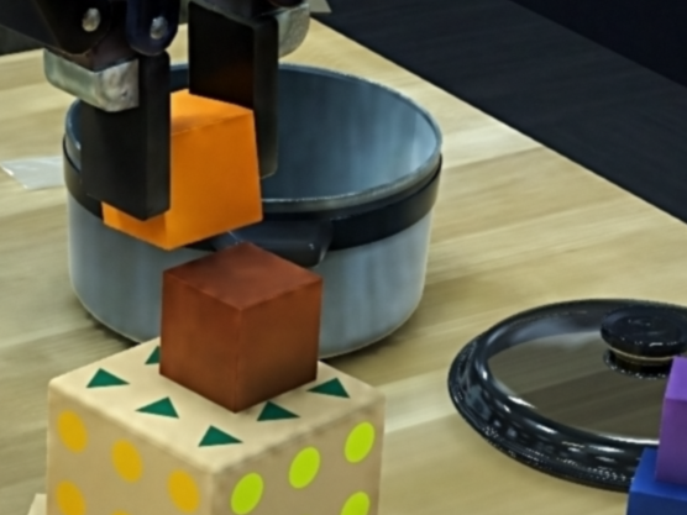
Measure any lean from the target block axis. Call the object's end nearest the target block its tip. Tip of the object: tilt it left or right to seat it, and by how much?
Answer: Left by 7.4°

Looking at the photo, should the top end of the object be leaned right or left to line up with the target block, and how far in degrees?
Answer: Right, 7.4°

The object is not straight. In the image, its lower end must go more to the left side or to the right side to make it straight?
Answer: left

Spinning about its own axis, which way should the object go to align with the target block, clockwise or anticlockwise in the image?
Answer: It should go anticlockwise.

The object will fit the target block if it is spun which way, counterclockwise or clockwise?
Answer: counterclockwise

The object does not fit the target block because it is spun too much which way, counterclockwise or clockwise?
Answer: clockwise

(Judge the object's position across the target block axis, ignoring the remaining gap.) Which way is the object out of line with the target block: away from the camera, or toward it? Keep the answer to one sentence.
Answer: It is out of line away from the camera.

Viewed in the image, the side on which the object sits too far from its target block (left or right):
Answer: Left

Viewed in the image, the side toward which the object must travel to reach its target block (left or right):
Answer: Right

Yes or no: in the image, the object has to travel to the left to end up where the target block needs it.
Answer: No

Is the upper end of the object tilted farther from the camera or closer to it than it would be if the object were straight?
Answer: farther

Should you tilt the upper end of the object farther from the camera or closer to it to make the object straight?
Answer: closer

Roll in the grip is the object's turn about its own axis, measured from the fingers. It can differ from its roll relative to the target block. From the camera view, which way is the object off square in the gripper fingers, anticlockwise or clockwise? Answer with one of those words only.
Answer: clockwise
